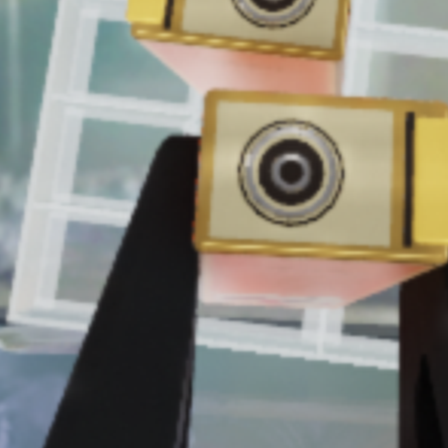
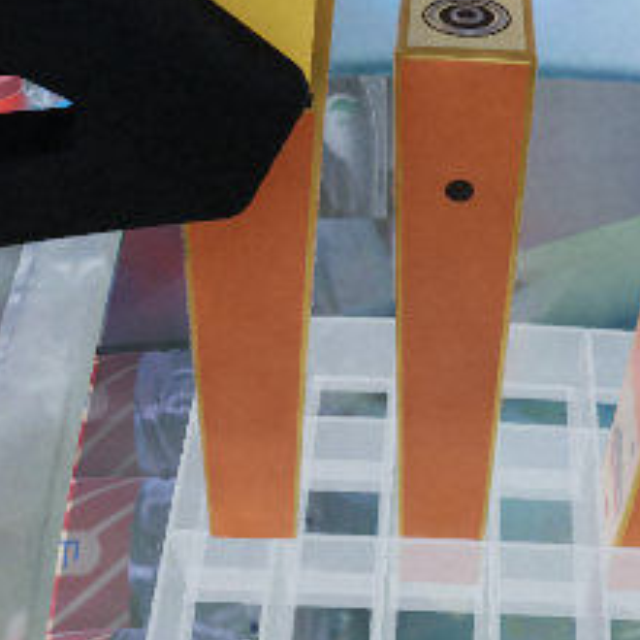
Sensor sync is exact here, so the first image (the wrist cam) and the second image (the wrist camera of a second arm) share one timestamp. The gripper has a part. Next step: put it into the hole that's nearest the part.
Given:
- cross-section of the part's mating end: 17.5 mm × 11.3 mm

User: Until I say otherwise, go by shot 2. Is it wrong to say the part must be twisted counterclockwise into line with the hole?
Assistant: Yes

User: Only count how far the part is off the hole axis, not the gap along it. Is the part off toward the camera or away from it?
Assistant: toward

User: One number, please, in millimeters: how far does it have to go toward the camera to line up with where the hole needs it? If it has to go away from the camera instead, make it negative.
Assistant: -3.6 mm

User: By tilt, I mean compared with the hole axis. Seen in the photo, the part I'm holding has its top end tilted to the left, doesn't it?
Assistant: No

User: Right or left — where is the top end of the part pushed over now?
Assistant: It is pushed over to the right.

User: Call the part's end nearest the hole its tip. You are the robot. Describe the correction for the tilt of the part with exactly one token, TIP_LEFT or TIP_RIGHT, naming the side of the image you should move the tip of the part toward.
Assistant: TIP_RIGHT

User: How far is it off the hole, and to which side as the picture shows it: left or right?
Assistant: 3.0 mm to the right

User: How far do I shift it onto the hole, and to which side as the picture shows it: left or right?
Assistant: 3.0 mm to the left

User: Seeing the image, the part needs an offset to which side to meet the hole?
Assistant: The left

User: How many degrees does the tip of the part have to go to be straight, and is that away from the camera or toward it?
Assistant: 6°, toward the camera
